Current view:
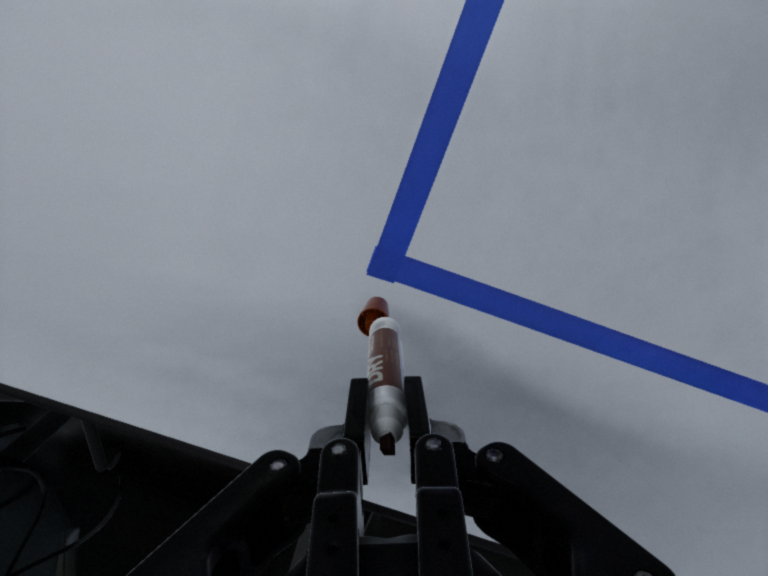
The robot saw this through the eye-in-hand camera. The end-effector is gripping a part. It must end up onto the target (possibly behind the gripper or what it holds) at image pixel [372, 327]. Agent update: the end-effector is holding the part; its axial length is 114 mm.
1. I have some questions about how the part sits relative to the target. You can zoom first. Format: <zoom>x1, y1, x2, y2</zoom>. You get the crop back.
<zoom>320, 290, 420, 390</zoom>
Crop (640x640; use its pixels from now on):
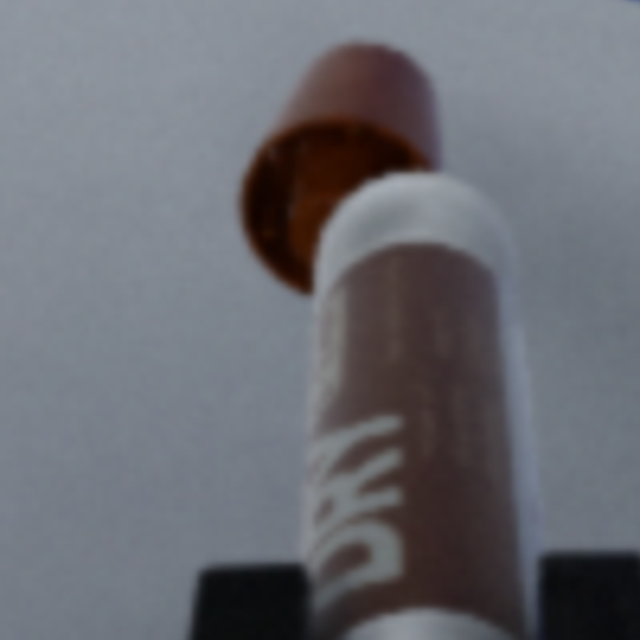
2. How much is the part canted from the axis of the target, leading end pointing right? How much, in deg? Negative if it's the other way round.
-4
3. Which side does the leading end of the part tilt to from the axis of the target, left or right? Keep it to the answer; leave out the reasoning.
left
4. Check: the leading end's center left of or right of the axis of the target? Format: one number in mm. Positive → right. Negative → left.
7.6
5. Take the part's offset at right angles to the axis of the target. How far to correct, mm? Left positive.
7.6 mm
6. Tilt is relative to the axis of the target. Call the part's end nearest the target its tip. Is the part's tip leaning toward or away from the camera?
It's leaning away from the camera.
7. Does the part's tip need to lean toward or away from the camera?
It needs to lean toward the camera.
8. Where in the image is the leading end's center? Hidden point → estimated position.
[416, 263]
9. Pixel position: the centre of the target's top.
[335, 237]
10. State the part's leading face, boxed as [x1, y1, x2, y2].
[317, 170, 515, 355]
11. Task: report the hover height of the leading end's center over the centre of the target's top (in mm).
4.5 mm
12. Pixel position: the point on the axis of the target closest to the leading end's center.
[330, 260]
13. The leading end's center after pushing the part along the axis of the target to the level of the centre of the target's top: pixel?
[420, 240]
